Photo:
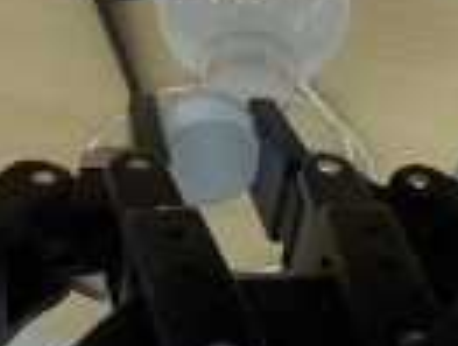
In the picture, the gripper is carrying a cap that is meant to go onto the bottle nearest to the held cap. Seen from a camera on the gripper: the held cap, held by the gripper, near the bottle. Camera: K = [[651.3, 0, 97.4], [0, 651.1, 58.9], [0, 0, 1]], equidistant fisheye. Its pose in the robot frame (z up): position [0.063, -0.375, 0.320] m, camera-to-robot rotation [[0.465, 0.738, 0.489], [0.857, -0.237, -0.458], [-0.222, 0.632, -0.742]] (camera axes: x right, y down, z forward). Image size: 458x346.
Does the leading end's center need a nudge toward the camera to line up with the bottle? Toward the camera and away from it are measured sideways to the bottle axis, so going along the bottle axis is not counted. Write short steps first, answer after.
Leading end at (201, 140), bottle at (245, 102)
Gap along the axis ≈ 13.7 mm
Pushed straight on, it lands at (206, 103)
Its miss has a component of 5.8 px away from the camera
Scale that way ≈ 2.7 px/mm
Offset = 5.8 / 2.7 = 2.1 mm
Final answer: yes

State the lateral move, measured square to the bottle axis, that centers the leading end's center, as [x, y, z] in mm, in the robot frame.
[2.6, 10.4, 0.0]

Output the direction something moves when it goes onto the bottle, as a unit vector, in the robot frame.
[0.00, 0.00, -1.00]

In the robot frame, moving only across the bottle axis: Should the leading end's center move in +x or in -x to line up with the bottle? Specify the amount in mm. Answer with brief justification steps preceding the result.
Move right ≈ 10.5 mm, along [0.43, 0.90, 0.00]
Move away from the camera ≈ -2.2 mm, along [0.90, -0.43, 0.00]
x: 10.5 × 0.43 + -2.2 × 0.9 = 2.5 mm
Final answer: +x, 2.5 mm

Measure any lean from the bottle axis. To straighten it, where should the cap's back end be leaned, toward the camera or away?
It should be leaned away from the camera.

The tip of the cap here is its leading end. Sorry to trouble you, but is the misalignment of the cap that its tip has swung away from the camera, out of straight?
Yes

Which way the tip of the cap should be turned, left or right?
It should be turned to the right.

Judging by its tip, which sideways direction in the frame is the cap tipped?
Left
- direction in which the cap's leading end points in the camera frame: [-0.01, -0.41, 0.91]
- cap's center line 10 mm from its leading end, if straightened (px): (196, 169)
